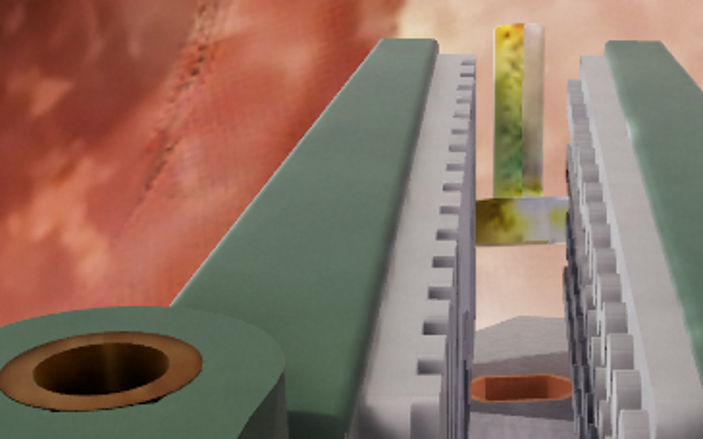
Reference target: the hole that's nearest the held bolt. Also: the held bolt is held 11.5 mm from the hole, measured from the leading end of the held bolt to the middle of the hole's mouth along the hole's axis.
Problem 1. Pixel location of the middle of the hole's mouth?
(519, 387)
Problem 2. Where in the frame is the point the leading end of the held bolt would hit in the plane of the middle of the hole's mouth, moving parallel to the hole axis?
(523, 386)
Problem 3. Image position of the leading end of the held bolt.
(518, 246)
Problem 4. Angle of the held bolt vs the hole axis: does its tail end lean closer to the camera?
No
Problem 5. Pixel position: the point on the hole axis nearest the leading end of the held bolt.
(514, 247)
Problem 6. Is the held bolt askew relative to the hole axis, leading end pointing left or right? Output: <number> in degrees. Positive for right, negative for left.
0
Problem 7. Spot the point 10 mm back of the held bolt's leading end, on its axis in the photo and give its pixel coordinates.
(513, 121)
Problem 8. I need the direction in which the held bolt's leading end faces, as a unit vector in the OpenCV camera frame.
[0.04, 1.00, 0.03]
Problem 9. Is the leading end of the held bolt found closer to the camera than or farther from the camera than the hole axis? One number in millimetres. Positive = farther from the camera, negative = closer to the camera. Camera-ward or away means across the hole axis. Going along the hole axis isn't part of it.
0.6
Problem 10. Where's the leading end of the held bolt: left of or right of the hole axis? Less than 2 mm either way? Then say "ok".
ok
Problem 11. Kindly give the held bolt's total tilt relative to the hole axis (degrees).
7
